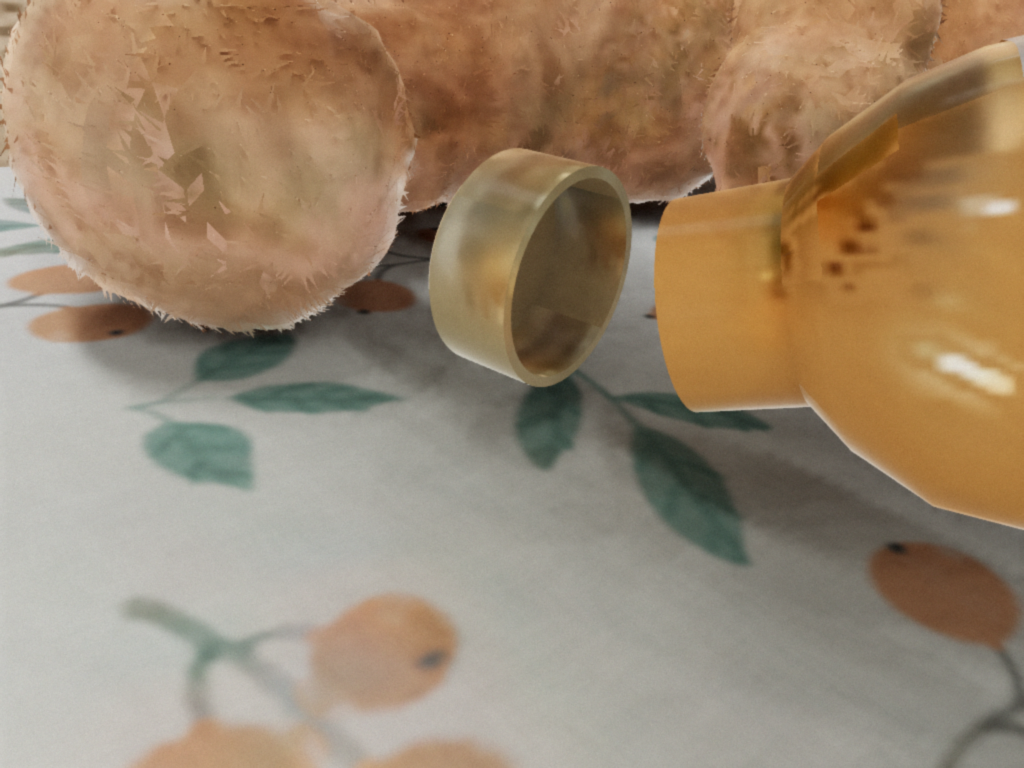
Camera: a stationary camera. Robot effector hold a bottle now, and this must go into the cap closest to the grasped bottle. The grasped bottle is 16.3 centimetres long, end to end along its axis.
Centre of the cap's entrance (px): x=573, y=280
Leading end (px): x=690, y=305
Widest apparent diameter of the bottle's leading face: 213 px
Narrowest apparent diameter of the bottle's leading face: 63 px
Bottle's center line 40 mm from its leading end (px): x=968, y=274
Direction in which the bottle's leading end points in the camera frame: [-0.87, 0.06, 0.49]
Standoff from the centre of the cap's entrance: 21.7 mm
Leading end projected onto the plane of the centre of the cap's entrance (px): x=580, y=271
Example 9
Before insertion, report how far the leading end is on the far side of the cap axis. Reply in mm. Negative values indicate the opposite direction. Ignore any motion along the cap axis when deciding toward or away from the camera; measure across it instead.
1.5
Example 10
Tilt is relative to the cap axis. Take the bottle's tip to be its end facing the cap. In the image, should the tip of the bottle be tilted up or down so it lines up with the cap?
up
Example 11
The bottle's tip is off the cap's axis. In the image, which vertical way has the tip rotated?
Down
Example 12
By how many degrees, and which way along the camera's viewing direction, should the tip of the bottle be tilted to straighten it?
3° away from the camera
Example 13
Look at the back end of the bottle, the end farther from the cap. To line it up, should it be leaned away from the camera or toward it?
Toward it
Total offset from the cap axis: 2.5 mm
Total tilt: 23°
